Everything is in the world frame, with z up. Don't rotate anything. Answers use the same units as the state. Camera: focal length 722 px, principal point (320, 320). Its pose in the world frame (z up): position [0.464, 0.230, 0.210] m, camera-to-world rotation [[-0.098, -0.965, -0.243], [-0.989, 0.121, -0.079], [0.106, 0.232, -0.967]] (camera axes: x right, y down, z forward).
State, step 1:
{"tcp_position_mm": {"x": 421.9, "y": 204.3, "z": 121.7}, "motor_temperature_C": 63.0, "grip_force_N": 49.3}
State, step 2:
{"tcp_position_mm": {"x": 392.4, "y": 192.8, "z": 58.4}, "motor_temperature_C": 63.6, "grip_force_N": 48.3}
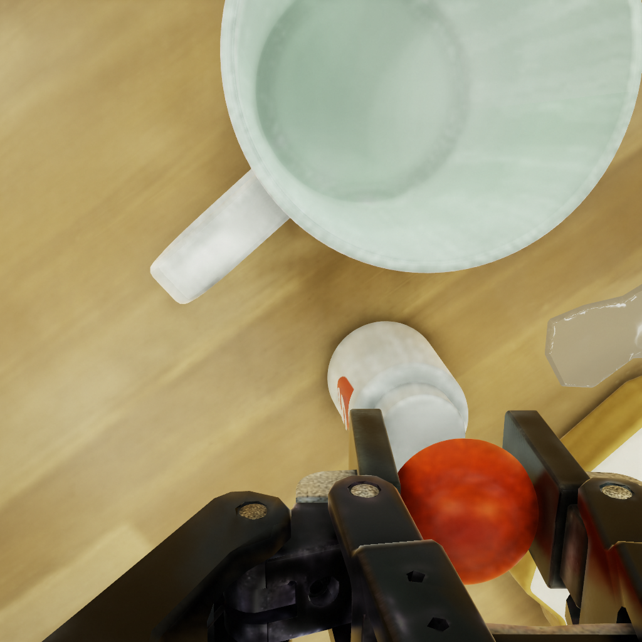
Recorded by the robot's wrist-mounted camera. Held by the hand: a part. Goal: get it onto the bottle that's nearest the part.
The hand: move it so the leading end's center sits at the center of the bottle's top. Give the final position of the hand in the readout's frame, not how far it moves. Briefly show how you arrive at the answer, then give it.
Now at {"x": 392.4, "y": 192.8, "z": 58.4}
Move by {"x": 2.1, "y": 0.4, "z": -29.0}
x: 392.4 + 2.1 = 394.5
y: 192.8 + 0.4 = 193.2
z: 58.4 - 29.0 = 29.4
So: {"x": 394.5, "y": 193.2, "z": 29.4}
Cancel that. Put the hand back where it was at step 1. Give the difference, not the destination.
{"x": 29.5, "y": 11.5, "z": 63.3}
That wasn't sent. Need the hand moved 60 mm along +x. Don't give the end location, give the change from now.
{"x": 60.0, "y": 0.0, "z": 0.0}
